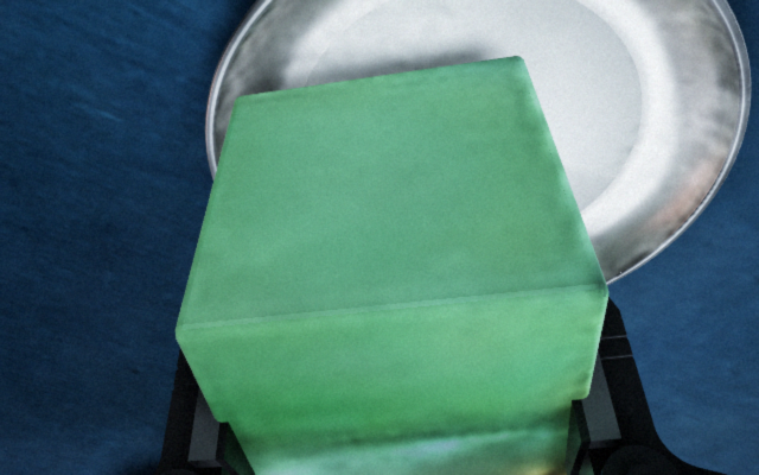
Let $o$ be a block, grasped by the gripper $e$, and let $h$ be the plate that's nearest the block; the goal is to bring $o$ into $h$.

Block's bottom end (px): (389,190)
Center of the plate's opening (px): (469,171)
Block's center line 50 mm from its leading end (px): (390,343)
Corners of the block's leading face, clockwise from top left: (230,82), (523,54), (514,275), (291,290)
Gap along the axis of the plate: 6.3 mm
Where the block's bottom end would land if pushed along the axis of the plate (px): (389,174)
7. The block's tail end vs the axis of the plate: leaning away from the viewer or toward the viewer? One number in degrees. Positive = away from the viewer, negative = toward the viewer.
-5
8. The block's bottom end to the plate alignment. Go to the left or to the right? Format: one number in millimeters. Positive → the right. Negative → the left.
+21.3
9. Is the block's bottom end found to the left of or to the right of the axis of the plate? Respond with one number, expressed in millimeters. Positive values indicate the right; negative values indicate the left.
-21.3
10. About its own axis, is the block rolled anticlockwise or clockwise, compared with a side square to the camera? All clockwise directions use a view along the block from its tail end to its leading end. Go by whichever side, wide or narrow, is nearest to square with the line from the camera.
Anticlockwise
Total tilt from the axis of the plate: 5 deg
